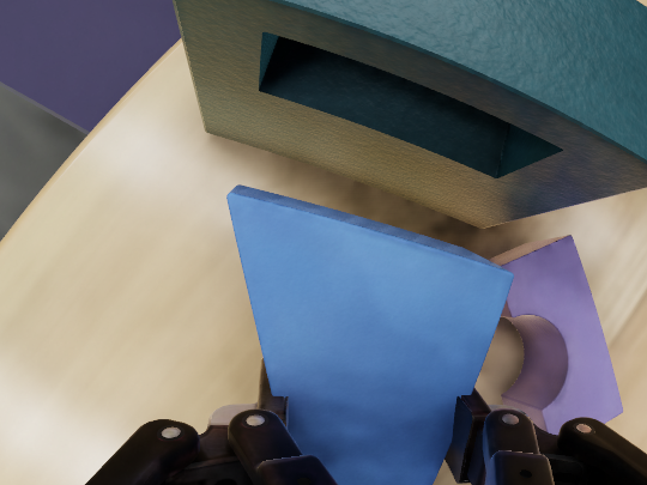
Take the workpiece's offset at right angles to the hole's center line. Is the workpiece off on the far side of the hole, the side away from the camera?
Yes

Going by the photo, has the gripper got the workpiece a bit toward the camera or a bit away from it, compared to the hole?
A bit away from the camera, 10.4 mm.

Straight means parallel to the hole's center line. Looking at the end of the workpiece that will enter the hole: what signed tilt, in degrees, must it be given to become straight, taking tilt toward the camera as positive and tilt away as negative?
-14°
